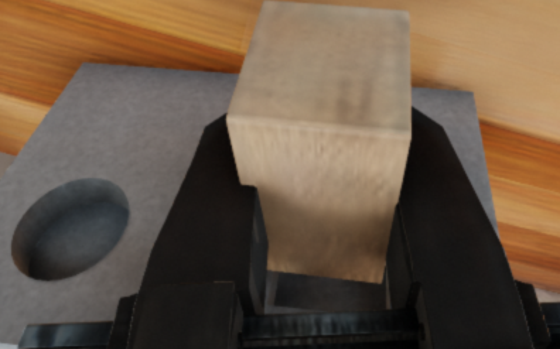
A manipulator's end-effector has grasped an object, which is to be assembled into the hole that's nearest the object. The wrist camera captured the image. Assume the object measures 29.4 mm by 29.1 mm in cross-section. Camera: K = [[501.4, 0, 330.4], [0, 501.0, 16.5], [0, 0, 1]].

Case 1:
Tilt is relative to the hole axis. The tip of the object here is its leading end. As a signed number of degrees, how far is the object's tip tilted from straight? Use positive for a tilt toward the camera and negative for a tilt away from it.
-5°
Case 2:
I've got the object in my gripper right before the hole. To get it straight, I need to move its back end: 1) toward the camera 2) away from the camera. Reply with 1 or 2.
2
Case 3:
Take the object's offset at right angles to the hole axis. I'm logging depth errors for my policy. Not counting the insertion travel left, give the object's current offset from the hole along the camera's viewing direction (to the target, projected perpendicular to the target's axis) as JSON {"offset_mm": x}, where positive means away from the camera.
{"offset_mm": 2.0}
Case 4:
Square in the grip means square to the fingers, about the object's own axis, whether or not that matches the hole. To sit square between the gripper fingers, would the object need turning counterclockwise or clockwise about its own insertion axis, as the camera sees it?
Counterclockwise
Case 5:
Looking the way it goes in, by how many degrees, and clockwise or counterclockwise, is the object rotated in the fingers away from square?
It's rotated 9° clockwise away from square.
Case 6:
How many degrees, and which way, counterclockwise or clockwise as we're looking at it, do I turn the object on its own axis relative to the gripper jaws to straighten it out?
9 degrees counterclockwise
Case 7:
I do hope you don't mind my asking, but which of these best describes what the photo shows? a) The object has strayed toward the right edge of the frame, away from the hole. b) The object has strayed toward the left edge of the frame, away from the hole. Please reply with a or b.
b
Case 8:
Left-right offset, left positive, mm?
1.8 mm
